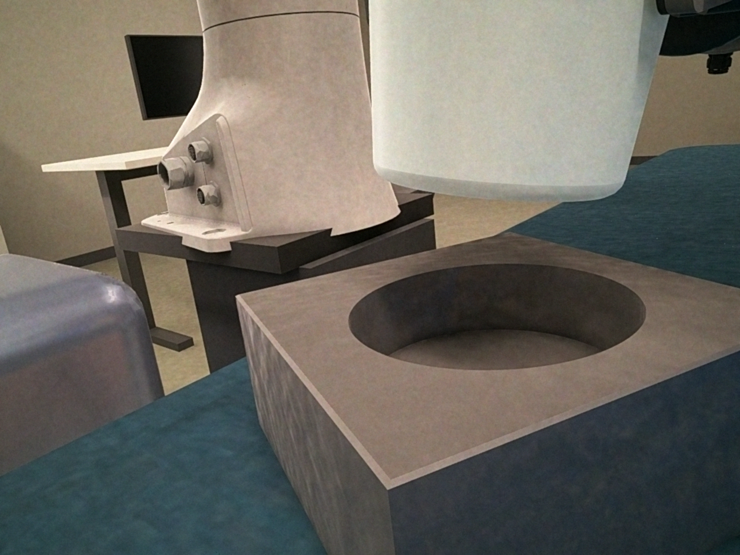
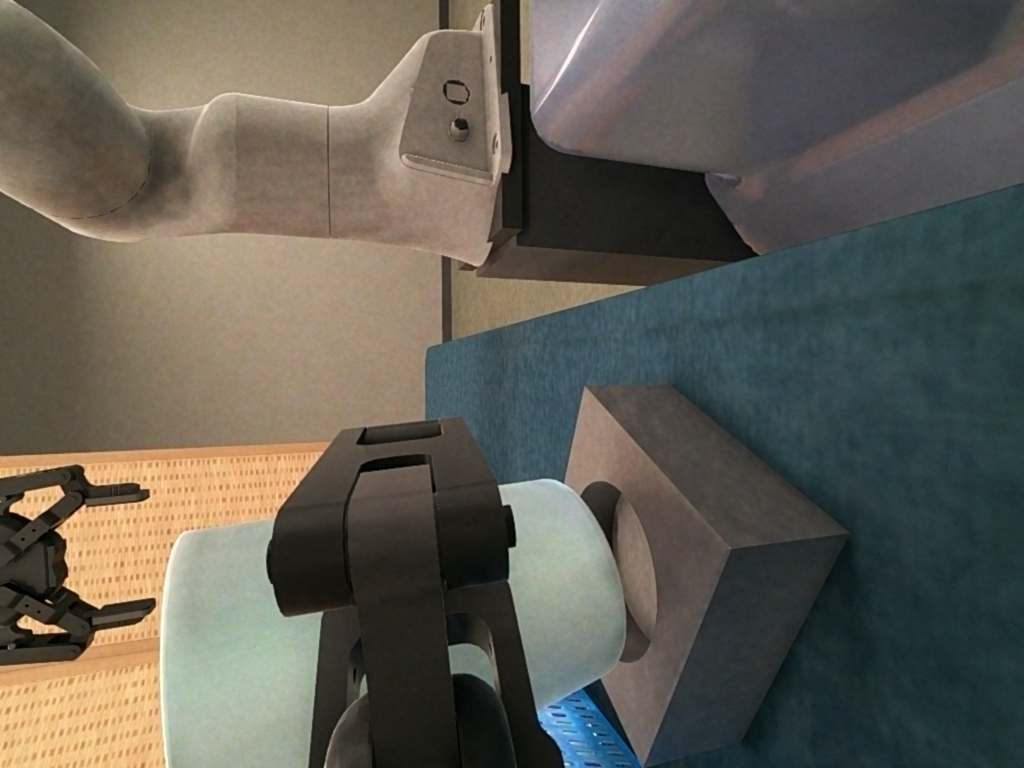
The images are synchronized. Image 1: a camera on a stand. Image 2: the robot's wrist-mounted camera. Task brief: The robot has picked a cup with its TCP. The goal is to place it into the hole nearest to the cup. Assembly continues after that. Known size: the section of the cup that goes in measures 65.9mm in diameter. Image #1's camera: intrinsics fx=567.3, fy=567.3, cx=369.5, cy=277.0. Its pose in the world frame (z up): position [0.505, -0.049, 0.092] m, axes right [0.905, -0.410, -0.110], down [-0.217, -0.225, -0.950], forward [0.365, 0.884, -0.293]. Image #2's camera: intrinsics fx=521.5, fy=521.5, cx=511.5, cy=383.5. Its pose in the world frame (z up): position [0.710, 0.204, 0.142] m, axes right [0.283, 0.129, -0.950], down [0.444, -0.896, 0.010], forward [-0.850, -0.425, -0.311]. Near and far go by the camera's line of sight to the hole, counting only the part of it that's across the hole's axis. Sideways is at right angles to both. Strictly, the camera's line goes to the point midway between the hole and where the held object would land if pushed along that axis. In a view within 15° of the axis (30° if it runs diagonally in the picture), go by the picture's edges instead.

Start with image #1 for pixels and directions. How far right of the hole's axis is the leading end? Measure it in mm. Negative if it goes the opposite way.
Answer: 2.3

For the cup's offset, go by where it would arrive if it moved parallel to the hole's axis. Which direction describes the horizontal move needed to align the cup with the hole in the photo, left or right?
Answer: Left
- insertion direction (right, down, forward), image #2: [0.95, -0.01, 0.31]
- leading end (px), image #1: [492, 183]
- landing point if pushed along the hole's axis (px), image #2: [638, 561]

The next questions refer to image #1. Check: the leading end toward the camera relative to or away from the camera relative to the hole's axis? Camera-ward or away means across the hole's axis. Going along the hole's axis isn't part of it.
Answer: away

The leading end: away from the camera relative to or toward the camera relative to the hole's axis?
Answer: away
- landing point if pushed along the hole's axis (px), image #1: [496, 273]
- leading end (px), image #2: [574, 570]
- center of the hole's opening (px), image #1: [488, 304]
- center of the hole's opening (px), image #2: [607, 567]

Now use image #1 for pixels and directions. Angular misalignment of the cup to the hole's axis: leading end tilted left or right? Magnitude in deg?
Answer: 9° left

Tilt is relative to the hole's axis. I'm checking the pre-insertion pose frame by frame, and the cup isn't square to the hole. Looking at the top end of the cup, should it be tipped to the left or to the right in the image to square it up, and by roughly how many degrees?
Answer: To the left, about 9°
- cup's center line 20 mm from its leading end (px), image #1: [501, 104]
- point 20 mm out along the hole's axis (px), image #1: [484, 222]
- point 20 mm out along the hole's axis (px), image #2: [560, 573]
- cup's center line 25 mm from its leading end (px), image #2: [506, 591]
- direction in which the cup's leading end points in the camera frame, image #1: [-0.05, 0.95, 0.30]
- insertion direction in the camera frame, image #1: [0.11, 0.95, 0.29]

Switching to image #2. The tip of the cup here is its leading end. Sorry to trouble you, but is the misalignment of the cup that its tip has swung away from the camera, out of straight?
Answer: Yes

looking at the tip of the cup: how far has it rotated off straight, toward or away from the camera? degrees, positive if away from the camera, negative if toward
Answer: +2°
